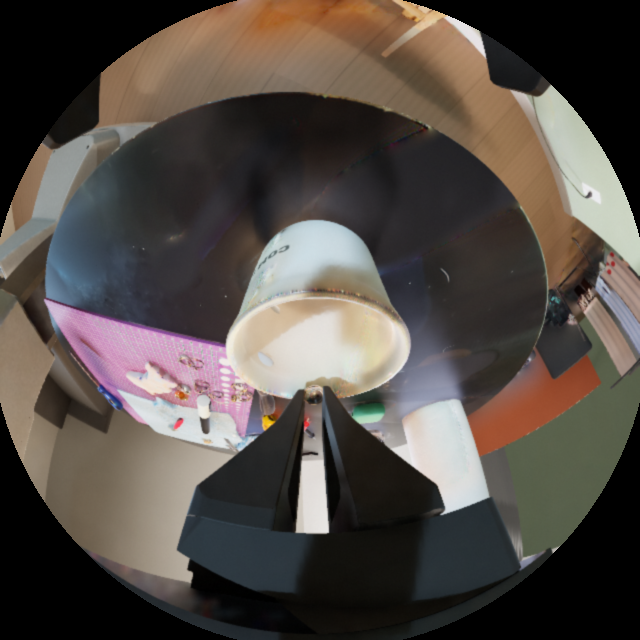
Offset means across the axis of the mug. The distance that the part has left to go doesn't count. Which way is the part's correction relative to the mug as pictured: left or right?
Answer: Right
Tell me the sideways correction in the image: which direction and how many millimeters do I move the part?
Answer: Right, 1.7 mm
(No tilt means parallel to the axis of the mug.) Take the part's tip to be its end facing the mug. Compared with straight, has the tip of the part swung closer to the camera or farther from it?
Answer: farther
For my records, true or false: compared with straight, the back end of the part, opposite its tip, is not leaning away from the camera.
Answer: True
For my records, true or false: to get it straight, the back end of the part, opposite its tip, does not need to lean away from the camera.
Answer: False
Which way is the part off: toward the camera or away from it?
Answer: Away from the camera, 22.9 mm.
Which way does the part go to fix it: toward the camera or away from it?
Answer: Toward the camera, 22.9 mm.
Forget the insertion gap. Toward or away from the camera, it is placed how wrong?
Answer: Too far away from the camera
